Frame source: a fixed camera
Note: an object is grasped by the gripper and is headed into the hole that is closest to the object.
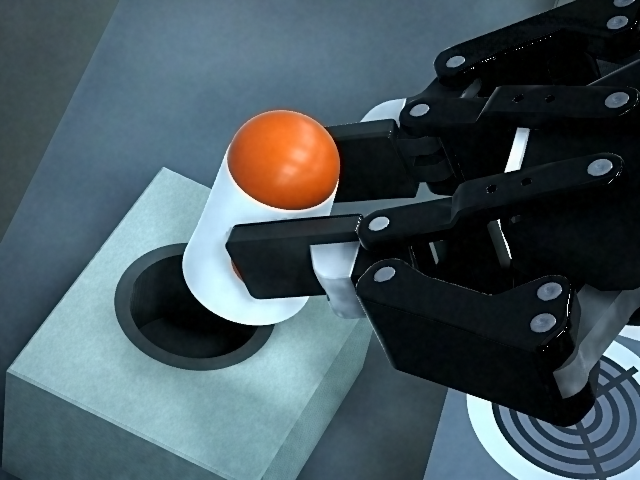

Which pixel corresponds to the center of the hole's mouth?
(195, 305)
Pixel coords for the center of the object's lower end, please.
(247, 272)
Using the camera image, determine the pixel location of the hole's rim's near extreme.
(186, 357)
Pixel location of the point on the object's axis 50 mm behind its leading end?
(287, 152)
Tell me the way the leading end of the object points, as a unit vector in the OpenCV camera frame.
[-0.23, 0.63, 0.74]
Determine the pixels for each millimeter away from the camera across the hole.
2.8
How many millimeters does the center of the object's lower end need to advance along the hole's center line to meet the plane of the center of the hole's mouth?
17 mm
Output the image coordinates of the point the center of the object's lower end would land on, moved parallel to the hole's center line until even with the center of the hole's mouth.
(240, 311)
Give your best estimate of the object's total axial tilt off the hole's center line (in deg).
5.1°
